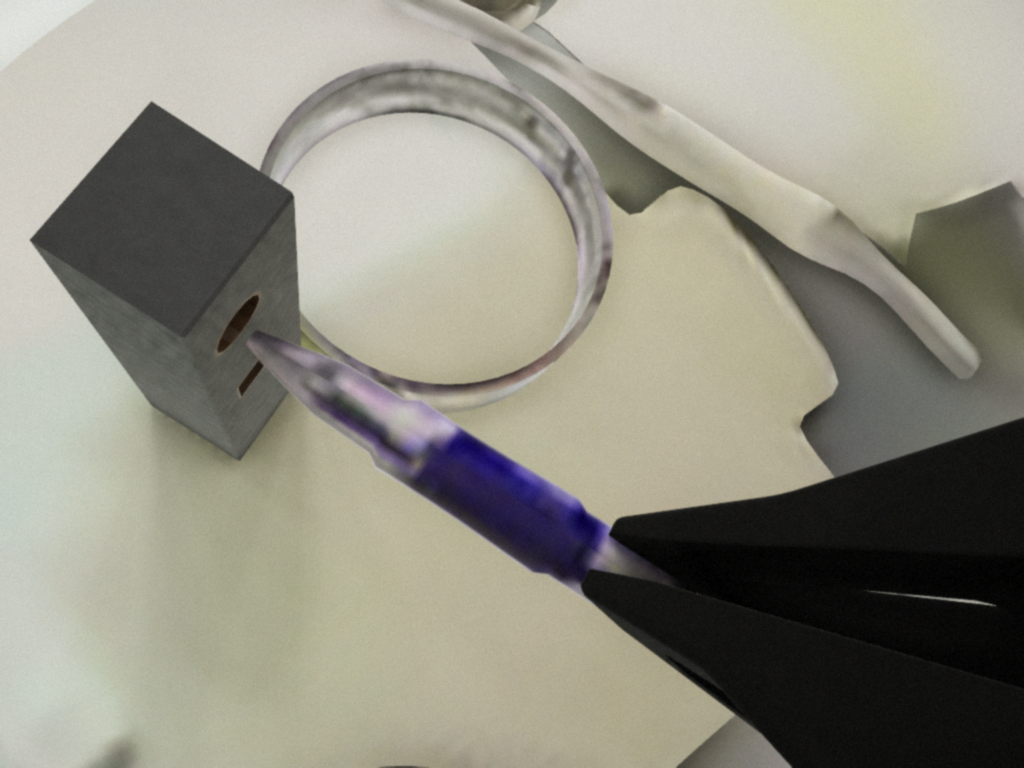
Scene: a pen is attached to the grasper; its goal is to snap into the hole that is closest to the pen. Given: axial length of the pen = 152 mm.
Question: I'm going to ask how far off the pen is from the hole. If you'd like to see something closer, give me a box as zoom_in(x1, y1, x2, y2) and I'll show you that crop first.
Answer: zoom_in(160, 220, 420, 480)
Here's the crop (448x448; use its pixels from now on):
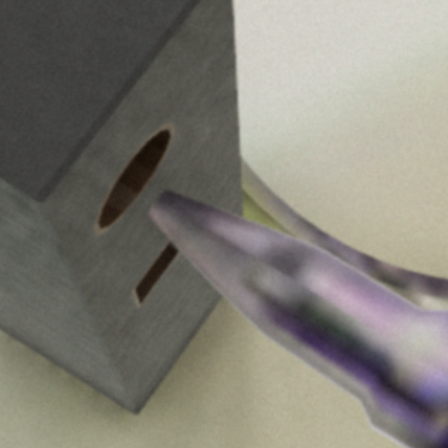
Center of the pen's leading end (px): [157, 203]
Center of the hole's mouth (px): [135, 179]
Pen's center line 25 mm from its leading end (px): [399, 358]
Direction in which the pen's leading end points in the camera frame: [-0.84, -0.54, -0.04]
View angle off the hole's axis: 76.7°
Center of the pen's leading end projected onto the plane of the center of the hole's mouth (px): [137, 190]
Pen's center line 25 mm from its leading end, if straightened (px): [399, 358]
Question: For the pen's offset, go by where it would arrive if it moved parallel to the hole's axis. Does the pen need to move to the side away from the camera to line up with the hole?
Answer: No
